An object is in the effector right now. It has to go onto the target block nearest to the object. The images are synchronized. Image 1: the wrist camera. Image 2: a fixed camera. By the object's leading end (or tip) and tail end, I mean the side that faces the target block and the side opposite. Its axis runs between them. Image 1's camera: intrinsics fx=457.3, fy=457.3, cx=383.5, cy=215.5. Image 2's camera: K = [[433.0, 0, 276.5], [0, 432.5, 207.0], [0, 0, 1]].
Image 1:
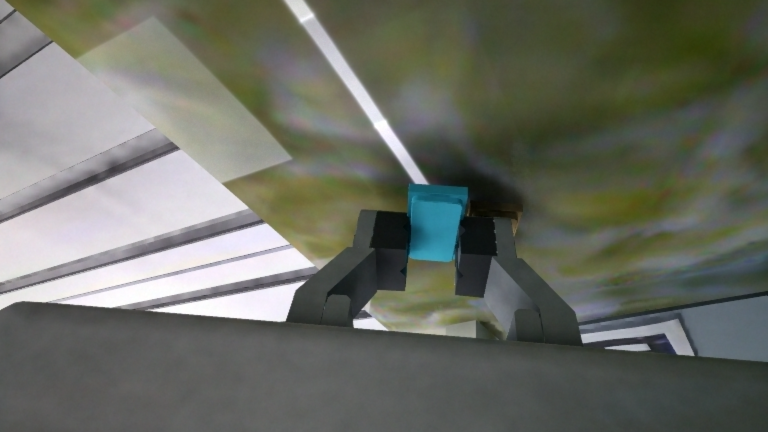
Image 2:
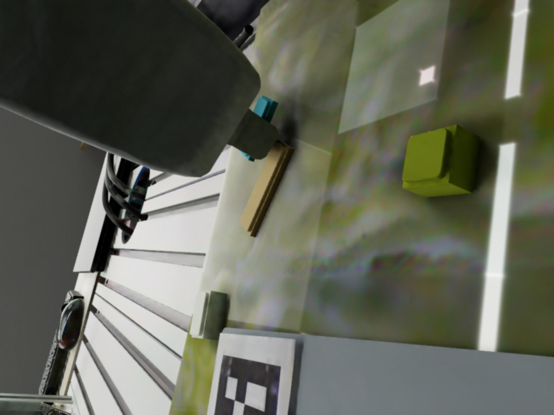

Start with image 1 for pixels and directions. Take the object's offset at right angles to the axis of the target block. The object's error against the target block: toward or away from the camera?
Toward
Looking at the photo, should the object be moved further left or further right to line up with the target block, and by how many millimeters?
Further right, 16 mm
